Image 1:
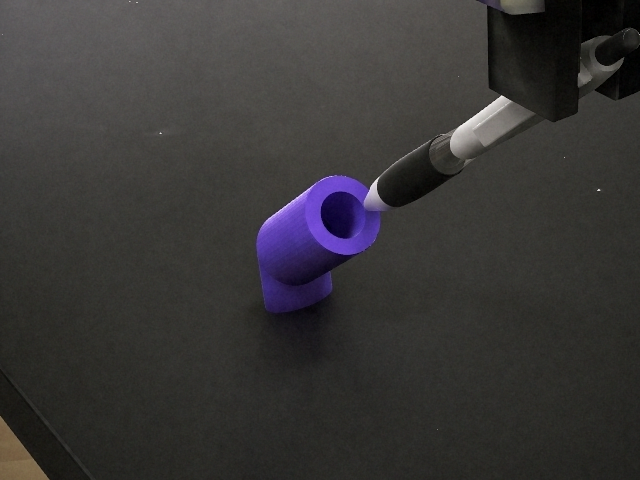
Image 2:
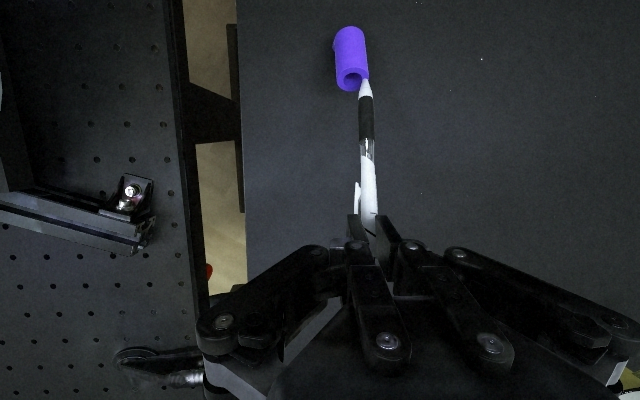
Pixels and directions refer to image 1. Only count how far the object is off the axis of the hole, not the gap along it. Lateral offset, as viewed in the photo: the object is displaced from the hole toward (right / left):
Right
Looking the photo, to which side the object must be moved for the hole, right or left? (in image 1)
Left
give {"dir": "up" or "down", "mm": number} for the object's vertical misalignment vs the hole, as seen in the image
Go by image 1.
{"dir": "up", "mm": 4.0}
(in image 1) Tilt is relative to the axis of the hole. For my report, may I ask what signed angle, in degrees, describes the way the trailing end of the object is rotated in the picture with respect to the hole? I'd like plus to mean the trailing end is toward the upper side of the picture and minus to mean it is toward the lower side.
-2°
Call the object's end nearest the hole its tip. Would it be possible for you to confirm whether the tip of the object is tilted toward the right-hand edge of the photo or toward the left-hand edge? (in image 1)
It is tilted toward the right-hand edge.
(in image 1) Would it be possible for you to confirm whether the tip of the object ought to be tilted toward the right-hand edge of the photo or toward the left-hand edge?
It ought to be tilted toward the left-hand edge.
